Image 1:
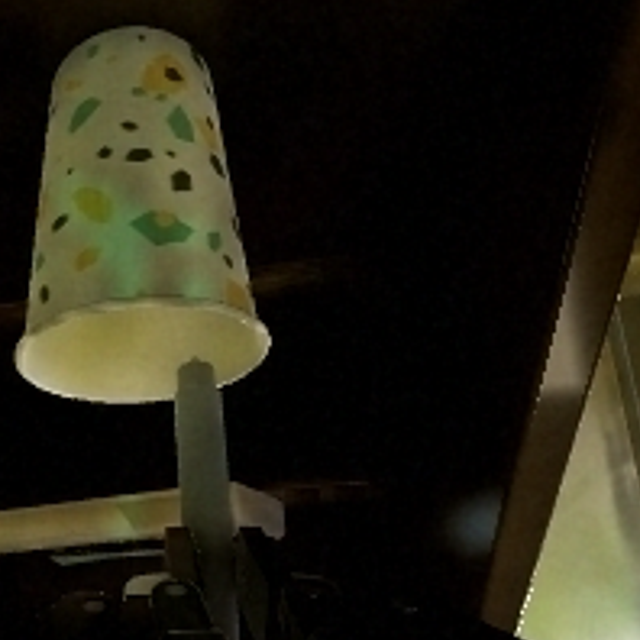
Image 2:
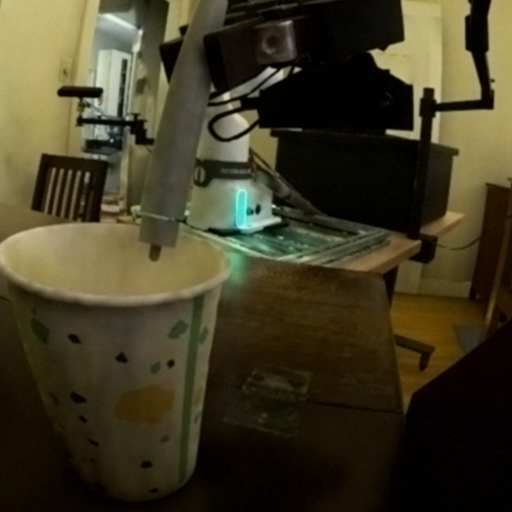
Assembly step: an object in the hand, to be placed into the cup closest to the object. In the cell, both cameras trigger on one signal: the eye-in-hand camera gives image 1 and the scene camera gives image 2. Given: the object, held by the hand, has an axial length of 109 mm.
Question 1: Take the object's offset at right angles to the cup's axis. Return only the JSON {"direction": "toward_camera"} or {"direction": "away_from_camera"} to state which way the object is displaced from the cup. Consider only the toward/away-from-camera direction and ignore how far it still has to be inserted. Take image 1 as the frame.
{"direction": "toward_camera"}

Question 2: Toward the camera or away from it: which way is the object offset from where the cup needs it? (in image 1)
Toward

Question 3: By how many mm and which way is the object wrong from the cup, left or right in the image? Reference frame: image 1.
18.3 mm right

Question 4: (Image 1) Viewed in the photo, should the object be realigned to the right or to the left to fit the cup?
Left

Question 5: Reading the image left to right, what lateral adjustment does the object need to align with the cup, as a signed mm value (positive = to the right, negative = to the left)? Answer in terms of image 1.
-18.3 mm

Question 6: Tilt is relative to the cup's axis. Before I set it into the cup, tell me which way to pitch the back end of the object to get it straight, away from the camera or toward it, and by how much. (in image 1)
Away from the camera by 15°
